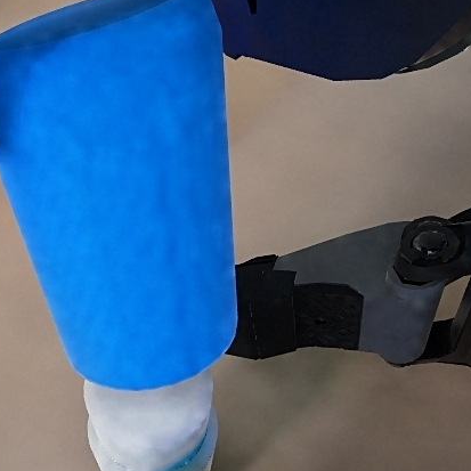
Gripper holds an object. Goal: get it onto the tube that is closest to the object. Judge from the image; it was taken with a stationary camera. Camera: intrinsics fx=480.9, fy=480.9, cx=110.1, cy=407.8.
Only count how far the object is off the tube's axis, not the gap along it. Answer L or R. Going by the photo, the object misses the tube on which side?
R

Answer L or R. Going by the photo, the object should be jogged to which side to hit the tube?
L

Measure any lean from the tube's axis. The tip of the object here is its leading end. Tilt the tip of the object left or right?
Left

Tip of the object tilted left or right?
Right

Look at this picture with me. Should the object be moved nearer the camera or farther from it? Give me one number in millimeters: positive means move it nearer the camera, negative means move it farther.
+1.3 mm

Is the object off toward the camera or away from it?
away

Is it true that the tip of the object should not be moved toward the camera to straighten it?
Yes

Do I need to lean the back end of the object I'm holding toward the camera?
Yes.

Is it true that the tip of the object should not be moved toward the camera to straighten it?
Yes
